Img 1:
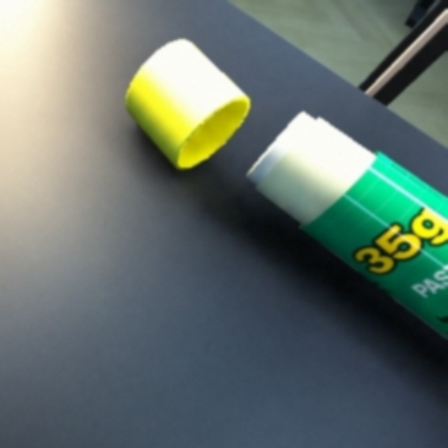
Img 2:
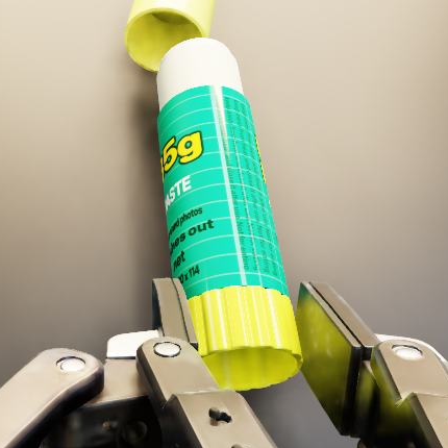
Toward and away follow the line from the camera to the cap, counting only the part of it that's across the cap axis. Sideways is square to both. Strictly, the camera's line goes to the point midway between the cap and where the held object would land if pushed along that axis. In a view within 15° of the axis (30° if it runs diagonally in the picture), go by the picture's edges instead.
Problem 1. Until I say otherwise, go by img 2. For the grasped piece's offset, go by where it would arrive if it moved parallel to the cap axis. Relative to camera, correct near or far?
Far
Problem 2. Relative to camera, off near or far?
Near
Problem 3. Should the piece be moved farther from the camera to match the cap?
Yes
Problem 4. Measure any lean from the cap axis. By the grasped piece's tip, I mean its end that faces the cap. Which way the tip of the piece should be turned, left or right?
It should be turned to the right.
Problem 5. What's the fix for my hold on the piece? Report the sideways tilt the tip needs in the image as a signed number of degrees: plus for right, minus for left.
14°
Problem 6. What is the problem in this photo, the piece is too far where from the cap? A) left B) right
B
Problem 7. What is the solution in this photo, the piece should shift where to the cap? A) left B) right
A
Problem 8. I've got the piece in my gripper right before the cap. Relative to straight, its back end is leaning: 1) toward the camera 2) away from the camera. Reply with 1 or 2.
1
